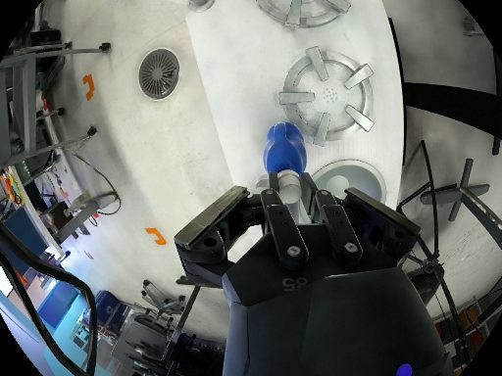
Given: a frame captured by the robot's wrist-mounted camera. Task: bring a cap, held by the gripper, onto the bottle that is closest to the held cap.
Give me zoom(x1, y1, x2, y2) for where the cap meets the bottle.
zoom(250, 130, 350, 230)
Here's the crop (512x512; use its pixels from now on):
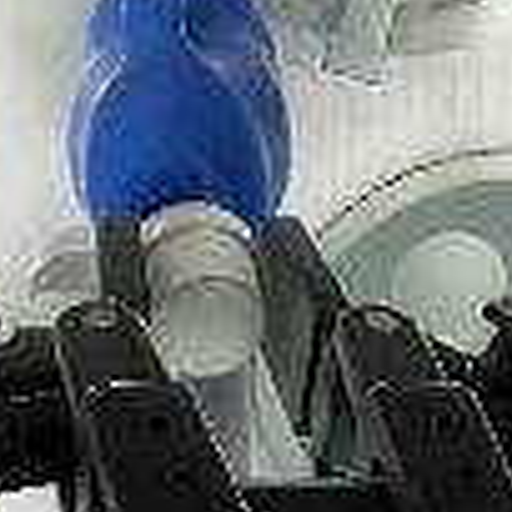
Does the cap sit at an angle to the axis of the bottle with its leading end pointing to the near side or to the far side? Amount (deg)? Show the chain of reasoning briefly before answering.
Leading end at [190, 264]
20 mm back along its center line: [204, 317]
If it were straight, that would be at [188, 321]
The difference has a component of 4.2 px to the near side
At about 5.28 px/mm, that's 4.2 / 5.28 = 0.8 mm
Its back end leans asin(0.8 / 20) = 2° that way, so its leading end points to the far side
Answer: far side, 2°
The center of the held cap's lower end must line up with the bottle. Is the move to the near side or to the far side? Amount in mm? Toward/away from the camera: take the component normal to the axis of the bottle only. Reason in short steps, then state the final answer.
Leading end at [190, 264], bottle at [175, 233]
Gap along the axis ≈ 13.9 mm
Pushed straight on, it lands at [191, 231]
Its miss has a component of 3.2 px to the near side
Scale that way ≈ 4.65 px/mm
Offset = 3.2 / 4.65 = 0.7 mm
Answer: far side, 0.7 mm
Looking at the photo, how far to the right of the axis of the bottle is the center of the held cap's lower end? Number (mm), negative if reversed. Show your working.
Leading end at [190, 264], bottle at [175, 233]
Gap along the axis ≈ 13.9 mm
Pushed straight on, it lands at [191, 231]
Its miss has a component of 16.3 px right
Scale that way ≈ 5.14 px/mm
Offset = 16.3 / 5.14 = 3.2 mm
Answer: 3.2
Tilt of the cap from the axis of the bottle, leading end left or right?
left
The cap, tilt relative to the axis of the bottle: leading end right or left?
left
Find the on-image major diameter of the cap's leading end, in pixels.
136 px
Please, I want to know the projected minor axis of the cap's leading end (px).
122 px
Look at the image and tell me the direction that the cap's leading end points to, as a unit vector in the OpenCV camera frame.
[0.05, -0.46, 0.89]
